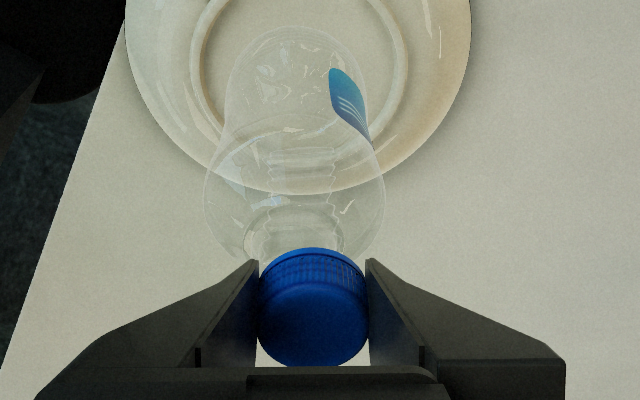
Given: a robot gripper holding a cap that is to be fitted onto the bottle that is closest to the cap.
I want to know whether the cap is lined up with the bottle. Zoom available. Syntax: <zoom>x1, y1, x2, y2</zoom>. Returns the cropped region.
<zoom>180, 190, 390, 400</zoom>
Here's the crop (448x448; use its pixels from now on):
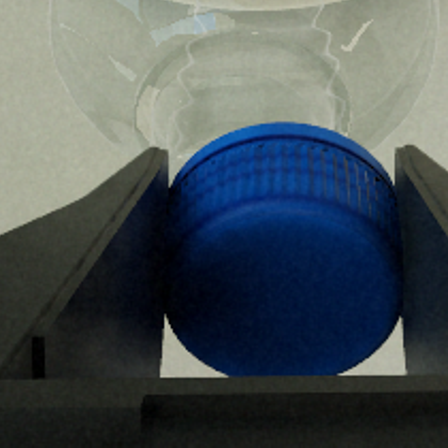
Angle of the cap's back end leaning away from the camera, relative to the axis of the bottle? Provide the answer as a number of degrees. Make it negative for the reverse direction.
-4
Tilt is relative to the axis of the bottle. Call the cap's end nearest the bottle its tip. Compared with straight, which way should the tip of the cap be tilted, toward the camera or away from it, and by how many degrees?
Toward the camera, 4°
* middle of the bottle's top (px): [241, 196]
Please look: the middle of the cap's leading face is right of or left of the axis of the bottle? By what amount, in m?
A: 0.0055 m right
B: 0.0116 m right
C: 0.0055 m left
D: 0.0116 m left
A
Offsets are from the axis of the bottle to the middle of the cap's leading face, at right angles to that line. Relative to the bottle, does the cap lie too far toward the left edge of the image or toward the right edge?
It lies too far toward the right edge.
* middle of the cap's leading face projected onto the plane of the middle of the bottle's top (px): [281, 196]
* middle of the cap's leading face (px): [281, 217]
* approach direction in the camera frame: [-0.02, -0.57, 0.82]
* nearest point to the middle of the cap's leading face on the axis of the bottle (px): [241, 217]
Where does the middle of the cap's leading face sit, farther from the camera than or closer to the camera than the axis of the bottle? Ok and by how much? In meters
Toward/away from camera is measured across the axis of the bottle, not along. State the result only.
0.0001 m farther
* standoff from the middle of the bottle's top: 0.0042 m
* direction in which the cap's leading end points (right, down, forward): [-0.03, -0.51, 0.86]
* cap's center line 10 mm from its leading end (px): [283, 267]
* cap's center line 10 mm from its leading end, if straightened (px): [282, 271]
